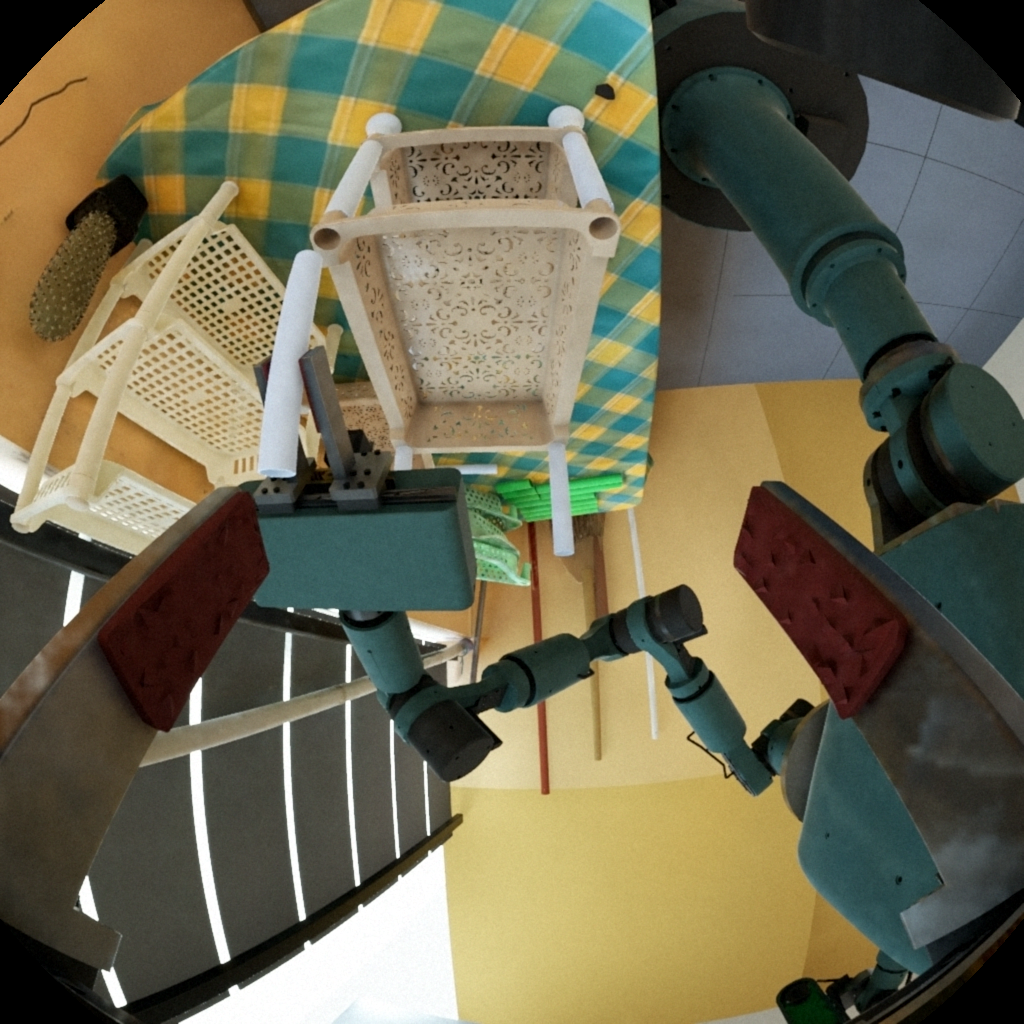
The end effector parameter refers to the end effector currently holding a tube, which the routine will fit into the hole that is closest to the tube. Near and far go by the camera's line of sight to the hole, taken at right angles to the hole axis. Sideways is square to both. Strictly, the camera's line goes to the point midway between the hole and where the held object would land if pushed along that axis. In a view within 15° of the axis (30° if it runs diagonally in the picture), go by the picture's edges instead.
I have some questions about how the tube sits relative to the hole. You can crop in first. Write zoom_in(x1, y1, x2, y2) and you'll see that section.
zoom_in(250, 200, 430, 380)
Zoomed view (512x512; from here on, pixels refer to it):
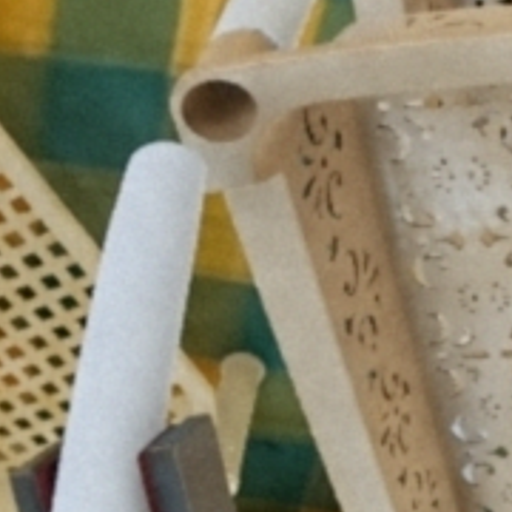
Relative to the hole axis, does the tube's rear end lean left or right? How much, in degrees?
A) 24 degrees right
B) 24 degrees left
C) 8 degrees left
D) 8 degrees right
D
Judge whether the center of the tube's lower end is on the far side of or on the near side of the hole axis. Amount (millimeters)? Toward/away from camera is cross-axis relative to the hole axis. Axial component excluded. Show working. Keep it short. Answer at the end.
Leading end at [168, 166], hole at [219, 111]
Gap along the axis ≈ 16.2 mm
Pushed straight in, it lands at [189, 118]
Its miss has a component of 16.7 px to the far side
Scale that way ≈ 3.91 px/mm
Offset = 16.7 / 3.91 = 4.3 mm
Answer: Far side, 4.3 mm
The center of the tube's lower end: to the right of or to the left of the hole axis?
Left
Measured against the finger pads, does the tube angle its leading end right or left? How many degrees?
0 degrees
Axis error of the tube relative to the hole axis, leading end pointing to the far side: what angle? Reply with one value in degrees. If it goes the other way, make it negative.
-12
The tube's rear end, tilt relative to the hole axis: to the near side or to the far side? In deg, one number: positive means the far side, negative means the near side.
12
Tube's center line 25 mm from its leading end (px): [145, 269]
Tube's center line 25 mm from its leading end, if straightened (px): [134, 249]
